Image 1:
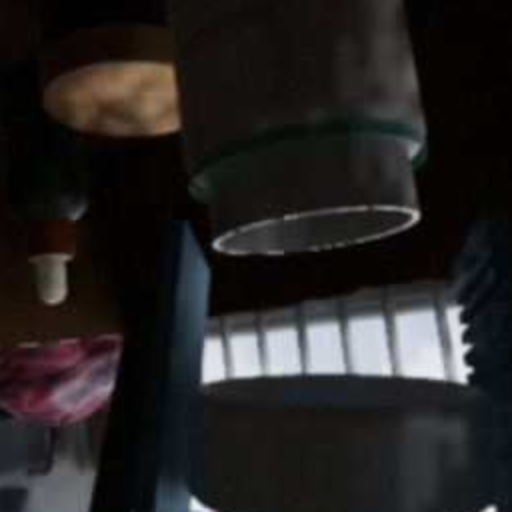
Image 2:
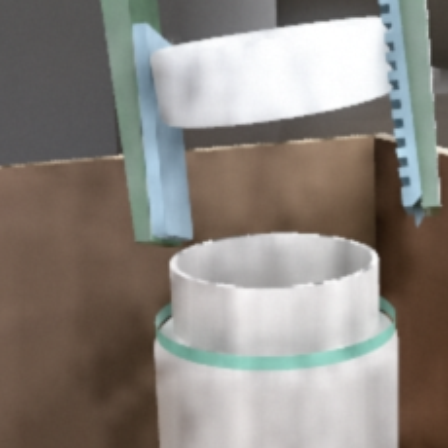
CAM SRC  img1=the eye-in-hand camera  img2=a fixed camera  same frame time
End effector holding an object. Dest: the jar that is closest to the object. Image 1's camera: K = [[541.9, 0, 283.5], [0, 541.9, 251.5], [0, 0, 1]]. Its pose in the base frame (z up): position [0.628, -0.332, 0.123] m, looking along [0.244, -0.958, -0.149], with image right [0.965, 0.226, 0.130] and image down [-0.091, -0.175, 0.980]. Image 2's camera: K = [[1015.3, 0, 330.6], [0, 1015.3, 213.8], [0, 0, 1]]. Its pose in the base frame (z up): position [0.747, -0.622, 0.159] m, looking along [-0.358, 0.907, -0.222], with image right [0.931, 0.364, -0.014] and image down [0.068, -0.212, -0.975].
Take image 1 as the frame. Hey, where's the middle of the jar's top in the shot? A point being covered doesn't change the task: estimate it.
(315, 234)

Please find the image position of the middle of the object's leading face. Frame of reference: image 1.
(336, 386)

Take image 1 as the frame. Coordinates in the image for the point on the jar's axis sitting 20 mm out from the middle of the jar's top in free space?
(329, 330)

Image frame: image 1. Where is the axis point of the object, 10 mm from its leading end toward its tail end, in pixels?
(337, 446)

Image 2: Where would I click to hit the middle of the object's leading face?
(278, 106)

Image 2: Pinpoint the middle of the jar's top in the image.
(274, 258)

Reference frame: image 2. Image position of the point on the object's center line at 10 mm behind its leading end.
(271, 59)

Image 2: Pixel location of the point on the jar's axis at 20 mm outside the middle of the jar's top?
(272, 162)

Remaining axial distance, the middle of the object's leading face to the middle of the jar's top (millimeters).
29.5 mm

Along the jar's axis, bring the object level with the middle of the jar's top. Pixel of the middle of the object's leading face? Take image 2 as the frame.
(282, 238)

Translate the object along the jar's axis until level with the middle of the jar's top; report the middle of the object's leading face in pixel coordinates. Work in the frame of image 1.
(312, 218)

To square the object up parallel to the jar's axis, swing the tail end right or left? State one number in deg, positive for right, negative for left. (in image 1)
7

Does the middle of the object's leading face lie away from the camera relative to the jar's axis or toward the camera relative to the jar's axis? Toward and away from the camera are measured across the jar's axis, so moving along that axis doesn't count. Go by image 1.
Toward

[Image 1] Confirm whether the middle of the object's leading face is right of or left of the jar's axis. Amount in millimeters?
Left, 0.2 mm

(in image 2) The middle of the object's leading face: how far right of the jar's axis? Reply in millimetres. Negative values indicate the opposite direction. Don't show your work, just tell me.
1.8

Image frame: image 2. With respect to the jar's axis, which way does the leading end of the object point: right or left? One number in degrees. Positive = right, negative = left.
7

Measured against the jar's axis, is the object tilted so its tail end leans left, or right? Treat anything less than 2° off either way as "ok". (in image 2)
Left
